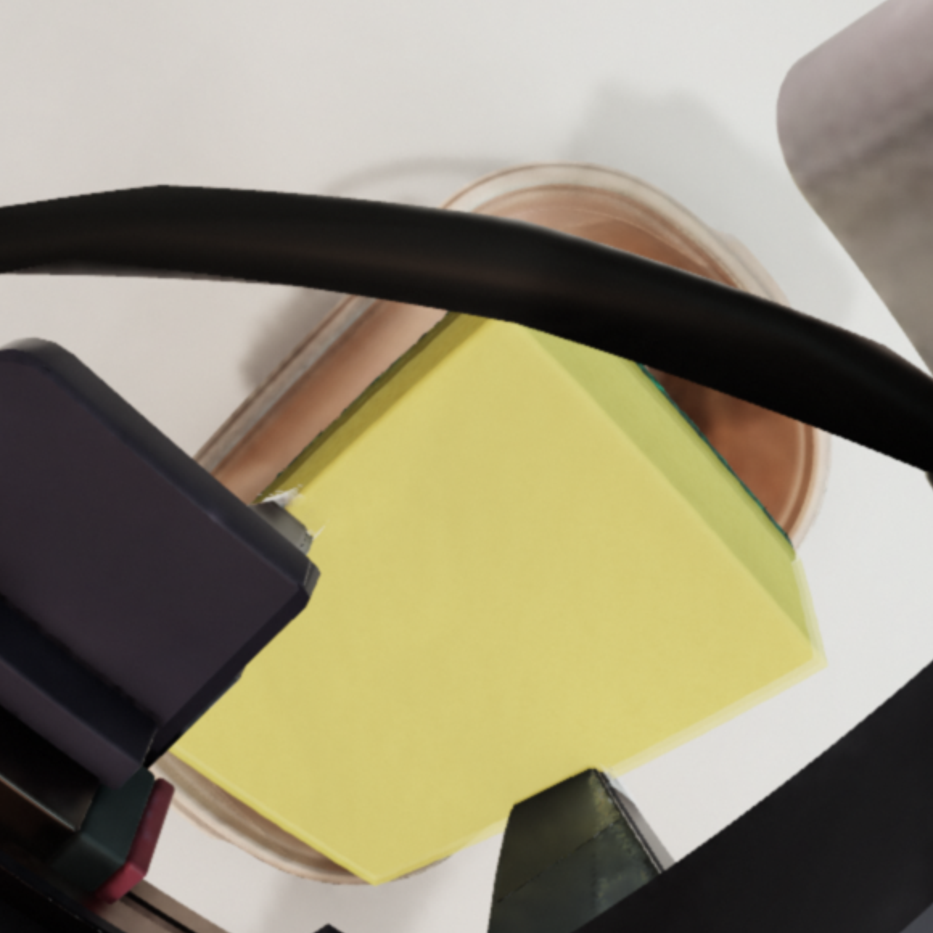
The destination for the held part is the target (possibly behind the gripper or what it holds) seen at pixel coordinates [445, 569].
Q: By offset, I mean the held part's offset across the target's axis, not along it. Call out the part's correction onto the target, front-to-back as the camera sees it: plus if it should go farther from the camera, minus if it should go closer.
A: +10.6 mm
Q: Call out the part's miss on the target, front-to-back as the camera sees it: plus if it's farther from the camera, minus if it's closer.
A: -10.6 mm
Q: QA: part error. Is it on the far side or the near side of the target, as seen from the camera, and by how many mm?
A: Near side, 10.6 mm
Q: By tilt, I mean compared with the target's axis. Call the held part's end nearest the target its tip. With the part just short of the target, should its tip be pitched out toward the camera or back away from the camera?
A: Back away from the camera
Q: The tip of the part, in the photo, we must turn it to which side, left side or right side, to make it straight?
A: left
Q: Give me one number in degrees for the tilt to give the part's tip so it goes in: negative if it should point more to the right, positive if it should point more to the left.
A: +11°
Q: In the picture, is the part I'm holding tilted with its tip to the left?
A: No
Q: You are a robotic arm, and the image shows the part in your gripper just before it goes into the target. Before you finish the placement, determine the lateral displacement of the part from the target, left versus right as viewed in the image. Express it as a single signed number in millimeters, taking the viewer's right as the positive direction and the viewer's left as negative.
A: +0.6 mm
